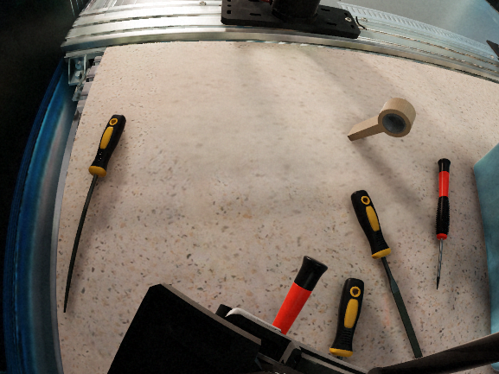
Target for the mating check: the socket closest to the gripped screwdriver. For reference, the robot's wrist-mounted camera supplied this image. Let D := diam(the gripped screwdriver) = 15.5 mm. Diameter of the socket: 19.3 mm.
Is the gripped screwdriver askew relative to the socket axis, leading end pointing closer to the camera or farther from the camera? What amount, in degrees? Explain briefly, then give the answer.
If it were straight, the gripped screwdriver would be seen about 71° from end-on
It's seen about 93° from end-on
Its rear end leans 93 - 71 = 22° farther from the camera, so its leading end points closer to the camera
Final answer: closer, 22°
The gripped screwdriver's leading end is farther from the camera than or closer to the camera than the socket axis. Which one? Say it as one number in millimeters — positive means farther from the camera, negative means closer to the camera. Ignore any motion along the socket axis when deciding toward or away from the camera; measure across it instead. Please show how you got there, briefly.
Leading end at (317, 260), socket at (394, 123)
Gap along the axis ≈ 146.9 mm
Pushed straight in, it lands at (394, 112)
Its miss has a component of 10.0 px closer to the camera
Scale that way ≈ 0.87 px/mm
Offset = 10.0 / 0.87 = 11.5 mm
Final answer: -11.5
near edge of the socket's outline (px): (397, 116)
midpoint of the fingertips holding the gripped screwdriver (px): (261, 360)
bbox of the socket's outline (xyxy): [383, 114, 404, 132]
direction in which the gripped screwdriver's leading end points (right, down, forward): [0.46, -0.87, 0.19]
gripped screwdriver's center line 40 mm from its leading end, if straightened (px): (282, 321)
